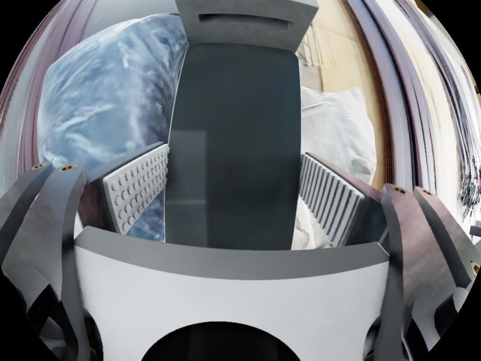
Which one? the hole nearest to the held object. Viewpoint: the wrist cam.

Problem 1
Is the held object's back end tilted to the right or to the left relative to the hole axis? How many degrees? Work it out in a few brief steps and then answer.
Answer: Leading end at (243, 46)
50 mm back along its center line: (237, 111)
If it were straight, that would be at (237, 111)
The difference has a component of 0.3 px to the left
At about 1.76 px/mm, that's 0.3 / 1.76 = 0.2 mm
Its back end leans asin(0.2 / 50) = 0° that way
=> 0°

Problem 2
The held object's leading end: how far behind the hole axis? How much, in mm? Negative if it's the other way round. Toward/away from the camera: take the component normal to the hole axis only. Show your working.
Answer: Leading end at (243, 46), hole at (245, 19)
Gap along the axis ≈ 40.4 mm
Pushed straight in, it lands at (246, 13)
Its miss has a component of 6.1 px toward the viewer
Scale that way ≈ 0.86 px/mm
Offset = 6.1 / 0.86 = 7.1 mm
=> -7.1

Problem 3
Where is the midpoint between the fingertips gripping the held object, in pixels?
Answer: (235, 162)

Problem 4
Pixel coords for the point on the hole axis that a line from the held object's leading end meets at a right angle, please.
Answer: (242, 52)
